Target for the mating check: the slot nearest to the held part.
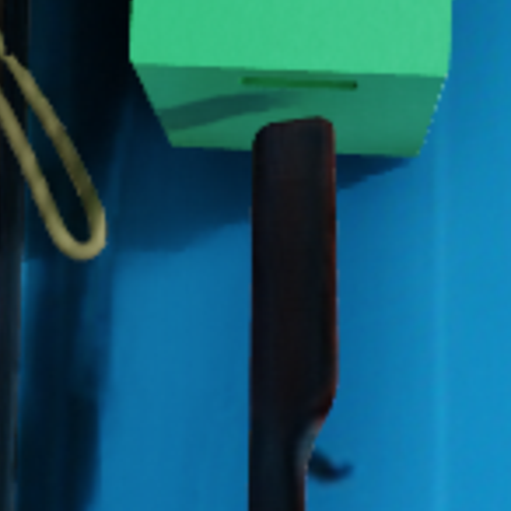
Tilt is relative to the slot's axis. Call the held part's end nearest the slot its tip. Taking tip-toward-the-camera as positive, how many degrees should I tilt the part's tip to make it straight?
7 degrees
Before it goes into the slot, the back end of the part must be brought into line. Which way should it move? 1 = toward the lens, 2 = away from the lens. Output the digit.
2
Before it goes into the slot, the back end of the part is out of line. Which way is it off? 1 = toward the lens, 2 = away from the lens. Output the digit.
1
